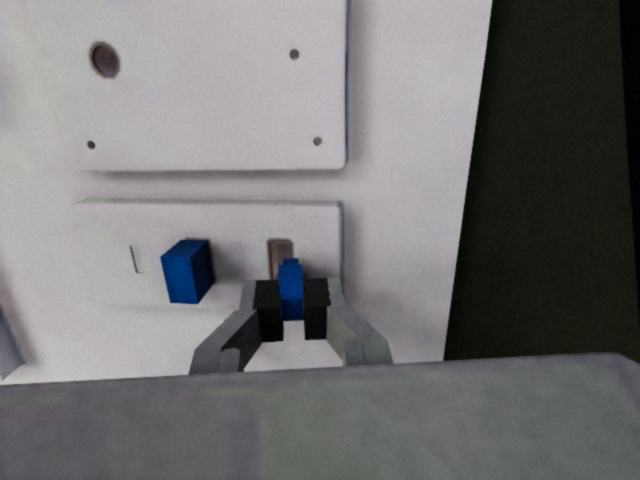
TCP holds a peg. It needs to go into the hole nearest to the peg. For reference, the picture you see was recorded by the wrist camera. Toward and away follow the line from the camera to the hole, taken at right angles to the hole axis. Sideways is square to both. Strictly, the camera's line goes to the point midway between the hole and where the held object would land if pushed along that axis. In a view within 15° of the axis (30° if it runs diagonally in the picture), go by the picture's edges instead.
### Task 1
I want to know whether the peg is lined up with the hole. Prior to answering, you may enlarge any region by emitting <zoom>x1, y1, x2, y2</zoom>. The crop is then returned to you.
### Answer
<zoom>220, 200, 350, 330</zoom>
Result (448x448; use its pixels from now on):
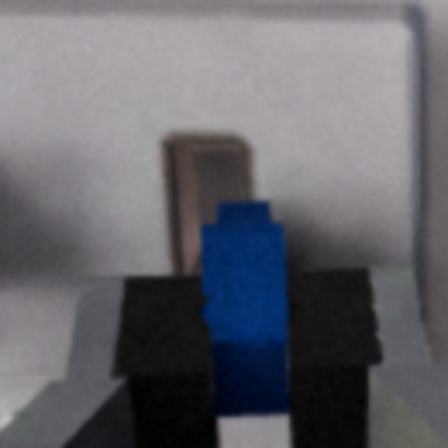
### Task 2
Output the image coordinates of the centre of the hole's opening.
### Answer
[210, 218]
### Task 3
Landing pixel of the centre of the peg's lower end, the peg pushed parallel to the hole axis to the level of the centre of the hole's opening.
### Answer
[250, 257]
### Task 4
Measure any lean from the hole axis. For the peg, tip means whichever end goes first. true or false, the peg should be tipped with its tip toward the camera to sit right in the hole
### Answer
true
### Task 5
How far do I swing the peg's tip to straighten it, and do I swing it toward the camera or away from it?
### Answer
4°, toward the camera
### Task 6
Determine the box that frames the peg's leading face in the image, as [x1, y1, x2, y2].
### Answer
[217, 199, 276, 328]
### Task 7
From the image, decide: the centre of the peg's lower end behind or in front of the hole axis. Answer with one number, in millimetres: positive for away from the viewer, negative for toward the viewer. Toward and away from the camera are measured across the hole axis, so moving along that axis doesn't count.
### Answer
3.0
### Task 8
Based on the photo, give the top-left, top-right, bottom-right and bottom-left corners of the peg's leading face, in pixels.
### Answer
[217, 201], [270, 199], [276, 326], [226, 328]
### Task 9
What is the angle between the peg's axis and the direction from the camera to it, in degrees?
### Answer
28
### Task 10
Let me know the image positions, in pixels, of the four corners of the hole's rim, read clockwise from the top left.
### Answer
[169, 143], [239, 144], [248, 291], [182, 289]
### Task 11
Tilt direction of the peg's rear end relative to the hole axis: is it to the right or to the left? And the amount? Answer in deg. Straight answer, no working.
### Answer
9° right
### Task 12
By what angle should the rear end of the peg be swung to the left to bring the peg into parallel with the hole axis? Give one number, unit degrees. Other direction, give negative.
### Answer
9
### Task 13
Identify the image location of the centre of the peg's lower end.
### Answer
[247, 265]
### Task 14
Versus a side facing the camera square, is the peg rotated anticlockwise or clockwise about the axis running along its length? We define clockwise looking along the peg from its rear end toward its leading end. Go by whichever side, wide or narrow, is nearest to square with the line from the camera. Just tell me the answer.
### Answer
anticlockwise
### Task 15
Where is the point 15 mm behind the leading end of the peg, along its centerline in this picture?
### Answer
[247, 328]
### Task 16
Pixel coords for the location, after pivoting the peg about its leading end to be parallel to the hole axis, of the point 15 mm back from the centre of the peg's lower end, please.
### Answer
[224, 328]
